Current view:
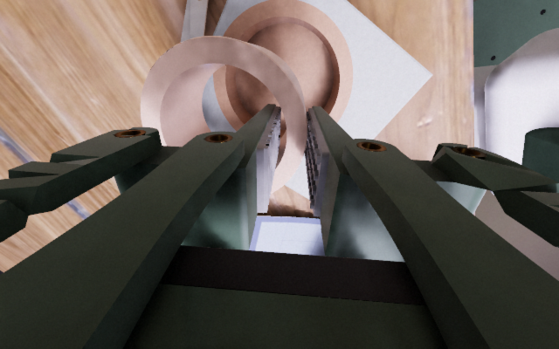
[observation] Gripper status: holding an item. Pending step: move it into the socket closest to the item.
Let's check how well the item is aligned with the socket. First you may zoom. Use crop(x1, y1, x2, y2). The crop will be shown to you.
crop(90, 0, 360, 270)
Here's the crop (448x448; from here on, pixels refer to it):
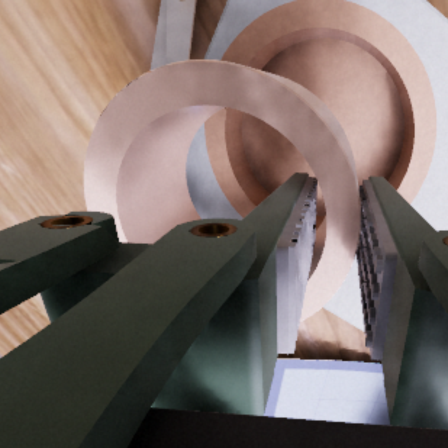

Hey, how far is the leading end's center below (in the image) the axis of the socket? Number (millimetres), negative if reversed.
14

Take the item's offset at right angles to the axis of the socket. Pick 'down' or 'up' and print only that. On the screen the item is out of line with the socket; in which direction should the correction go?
up

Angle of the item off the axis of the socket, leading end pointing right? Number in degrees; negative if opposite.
0

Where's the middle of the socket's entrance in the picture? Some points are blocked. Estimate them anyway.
[318, 143]

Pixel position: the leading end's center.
[258, 185]

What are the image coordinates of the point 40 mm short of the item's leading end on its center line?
[231, 213]

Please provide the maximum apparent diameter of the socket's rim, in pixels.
206 px

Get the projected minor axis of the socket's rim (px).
189 px

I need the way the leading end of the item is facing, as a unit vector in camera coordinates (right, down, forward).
[0.08, -0.48, 0.88]

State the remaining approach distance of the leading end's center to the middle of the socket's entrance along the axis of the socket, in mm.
Can't tell exactly when looking along the axis: roughly 11 to 29 mm. A side view would help.

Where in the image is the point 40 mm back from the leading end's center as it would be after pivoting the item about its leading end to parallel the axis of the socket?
[231, 213]

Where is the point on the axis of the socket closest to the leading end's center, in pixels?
[314, 149]

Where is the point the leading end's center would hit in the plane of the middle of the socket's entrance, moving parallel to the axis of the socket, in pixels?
[267, 175]
